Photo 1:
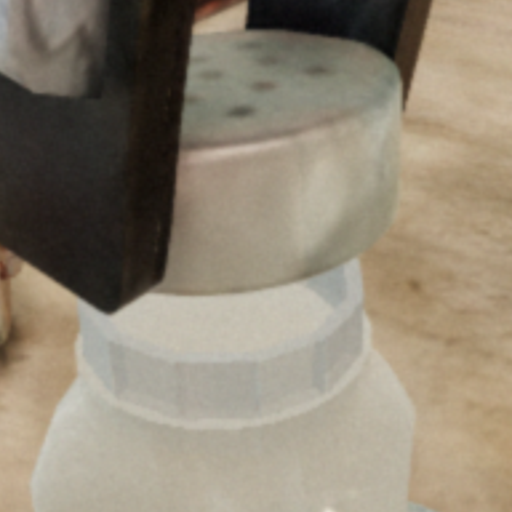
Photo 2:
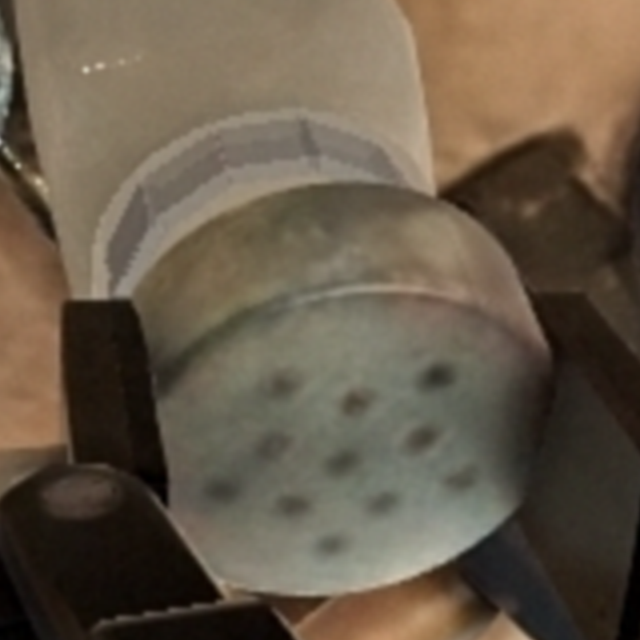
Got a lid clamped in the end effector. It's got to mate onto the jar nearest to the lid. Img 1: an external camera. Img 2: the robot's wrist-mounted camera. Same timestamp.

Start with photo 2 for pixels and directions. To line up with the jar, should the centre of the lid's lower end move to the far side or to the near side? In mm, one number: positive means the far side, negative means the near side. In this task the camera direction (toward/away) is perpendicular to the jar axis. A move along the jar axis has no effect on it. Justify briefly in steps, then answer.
Photo 2: leading end at (317, 345), jar at (283, 308)
Photo 1: leading end at (226, 214), jar at (220, 278)
Let g be the gap along the axis, d the offset away from photo 2's camera, and s the offset to the right in photo 2
s ≈ 2.0 mm
In photo 2 it looks 4.5 mm out along the axis: 0.58 g + 0.81 d - 0.01 s = 4.5
In photo 1 it looks 7.4 mm out along the axis: 0.85 g + 0.19 d - 0.5 s = 7.4
Solving: g = 10.3 mm, d = -1.8 mm
Answer: 1.8
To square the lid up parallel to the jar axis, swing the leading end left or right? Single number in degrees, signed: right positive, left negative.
-3
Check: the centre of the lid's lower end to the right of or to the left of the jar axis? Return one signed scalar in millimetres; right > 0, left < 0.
2.0
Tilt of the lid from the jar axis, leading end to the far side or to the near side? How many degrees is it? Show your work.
If it were straight, the lid would be seen about 37° from end-on
It's seen about 41° from end-on
Its back end leans 41 - 37 = 4° to the far side, so its leading end points to the near side
Answer: Near side, 4°
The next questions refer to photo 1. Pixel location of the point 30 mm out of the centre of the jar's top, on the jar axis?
(210, 39)
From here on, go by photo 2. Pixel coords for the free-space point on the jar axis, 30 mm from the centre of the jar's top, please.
(344, 492)
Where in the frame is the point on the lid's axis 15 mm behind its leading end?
(344, 450)
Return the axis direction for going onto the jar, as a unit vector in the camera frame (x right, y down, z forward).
[-0.07, -0.45, 0.89]
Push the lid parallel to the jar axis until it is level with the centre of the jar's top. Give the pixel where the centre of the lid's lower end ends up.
(297, 288)
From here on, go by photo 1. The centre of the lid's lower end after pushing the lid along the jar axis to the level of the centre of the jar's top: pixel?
(229, 289)
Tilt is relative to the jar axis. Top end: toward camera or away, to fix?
toward
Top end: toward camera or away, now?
away
